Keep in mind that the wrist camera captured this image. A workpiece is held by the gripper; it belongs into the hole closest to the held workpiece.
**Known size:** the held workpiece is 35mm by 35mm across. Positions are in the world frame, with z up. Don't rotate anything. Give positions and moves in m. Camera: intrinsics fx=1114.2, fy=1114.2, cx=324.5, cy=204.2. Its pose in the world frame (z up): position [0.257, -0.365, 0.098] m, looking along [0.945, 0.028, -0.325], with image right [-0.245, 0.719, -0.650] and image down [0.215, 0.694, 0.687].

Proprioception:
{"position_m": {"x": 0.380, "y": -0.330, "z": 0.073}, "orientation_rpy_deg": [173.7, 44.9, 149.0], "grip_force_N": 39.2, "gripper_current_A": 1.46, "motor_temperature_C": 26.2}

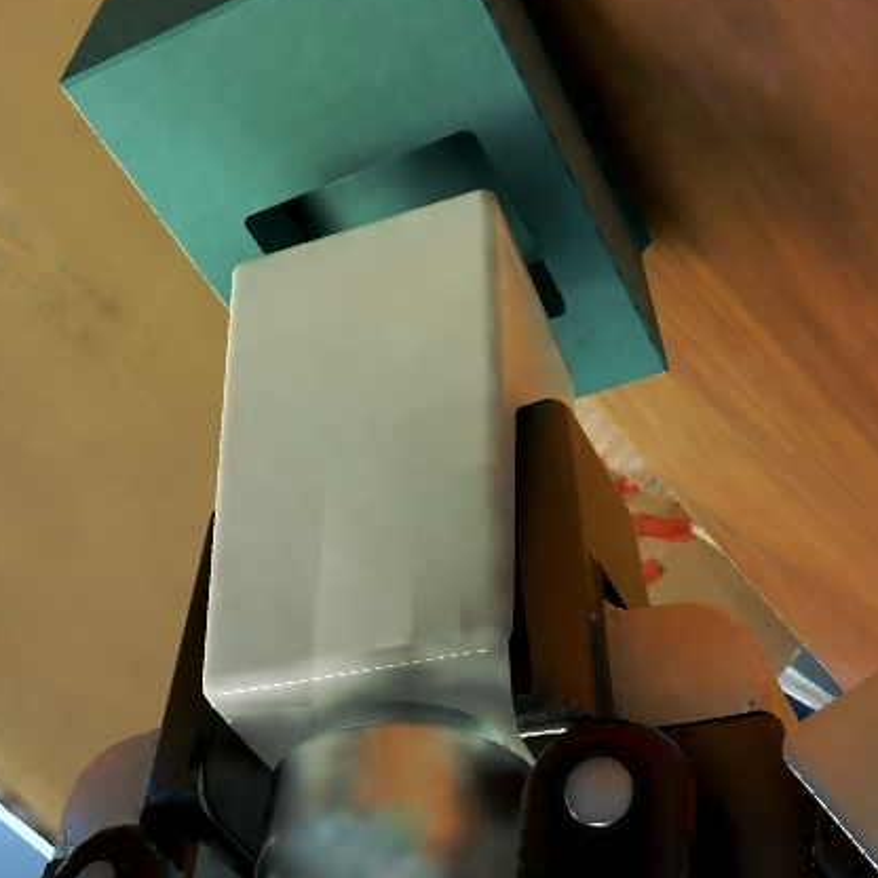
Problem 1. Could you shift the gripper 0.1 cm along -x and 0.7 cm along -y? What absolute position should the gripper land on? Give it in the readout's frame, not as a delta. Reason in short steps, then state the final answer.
Now at {"x": 0.380, "y": -0.330, "z": 0.073}
Move by {"x": -0.001, "y": -0.007, "z": 0.000}
x: 0.380 - 0.001 = 0.379
y: -0.330 - 0.007 = -0.337
z: 0.073 + 0.000 = 0.073
=> {"x": 0.379, "y": -0.337, "z": 0.073}
